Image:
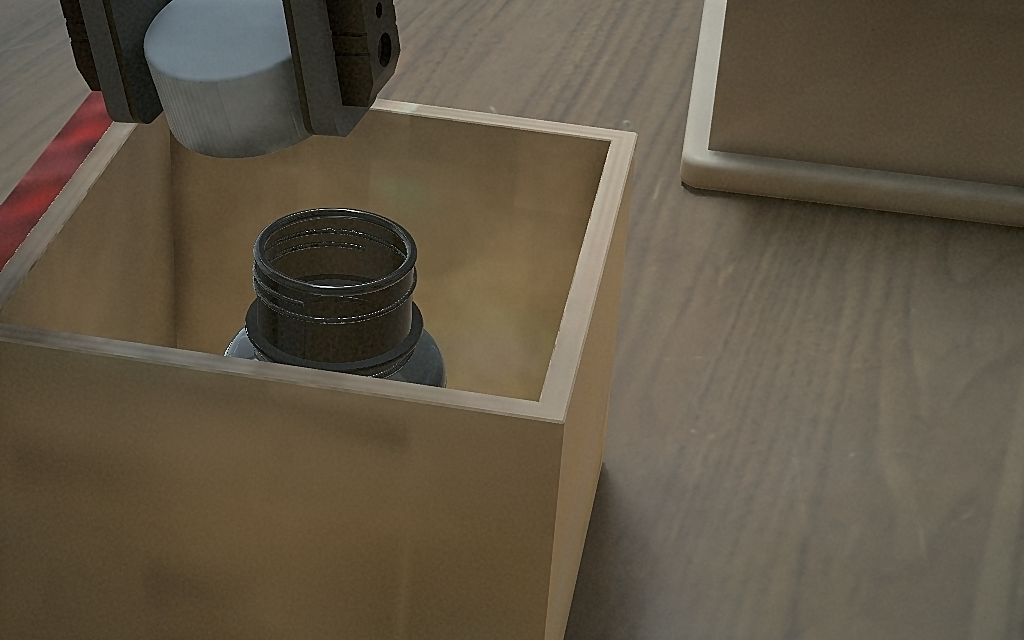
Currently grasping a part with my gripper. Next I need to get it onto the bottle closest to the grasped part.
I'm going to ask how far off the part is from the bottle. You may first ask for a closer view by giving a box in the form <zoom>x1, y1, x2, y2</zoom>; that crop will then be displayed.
<zoom>0, 0, 570, 570</zoom>
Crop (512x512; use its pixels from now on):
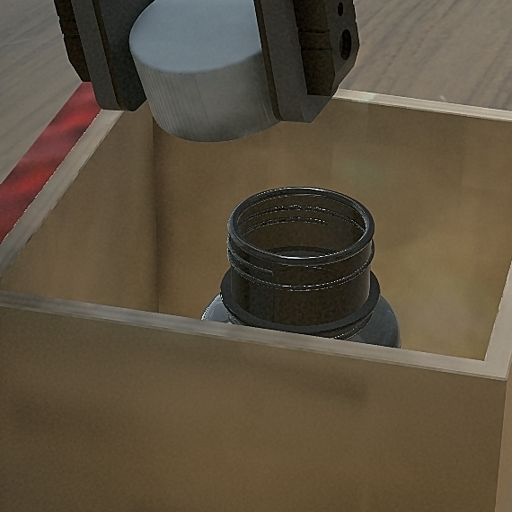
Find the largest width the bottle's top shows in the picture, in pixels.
147 px
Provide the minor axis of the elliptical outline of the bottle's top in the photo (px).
75 px
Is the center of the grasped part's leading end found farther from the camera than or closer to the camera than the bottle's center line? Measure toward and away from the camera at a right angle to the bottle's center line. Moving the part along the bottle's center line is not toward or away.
farther
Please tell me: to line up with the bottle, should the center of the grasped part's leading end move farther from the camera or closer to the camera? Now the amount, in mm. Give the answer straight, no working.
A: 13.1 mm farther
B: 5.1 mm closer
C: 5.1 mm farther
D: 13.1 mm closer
D
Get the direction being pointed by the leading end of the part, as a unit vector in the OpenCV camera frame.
[0.16, 0.72, 0.67]
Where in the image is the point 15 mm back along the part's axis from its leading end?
(215, 34)
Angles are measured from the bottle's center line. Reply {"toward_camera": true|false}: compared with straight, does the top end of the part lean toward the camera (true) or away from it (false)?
{"toward_camera": true}
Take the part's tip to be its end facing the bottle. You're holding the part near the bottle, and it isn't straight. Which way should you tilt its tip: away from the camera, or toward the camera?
toward
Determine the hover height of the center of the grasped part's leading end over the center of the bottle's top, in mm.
25.5 mm
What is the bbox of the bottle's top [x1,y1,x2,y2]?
[227, 184, 375, 259]
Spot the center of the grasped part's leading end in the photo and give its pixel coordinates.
(233, 89)
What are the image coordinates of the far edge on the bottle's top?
(300, 184)
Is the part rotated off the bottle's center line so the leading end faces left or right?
right
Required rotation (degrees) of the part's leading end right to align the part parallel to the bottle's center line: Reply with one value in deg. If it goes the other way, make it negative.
-14
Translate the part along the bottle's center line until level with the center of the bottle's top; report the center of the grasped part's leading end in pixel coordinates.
(233, 190)
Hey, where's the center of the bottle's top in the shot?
(301, 221)
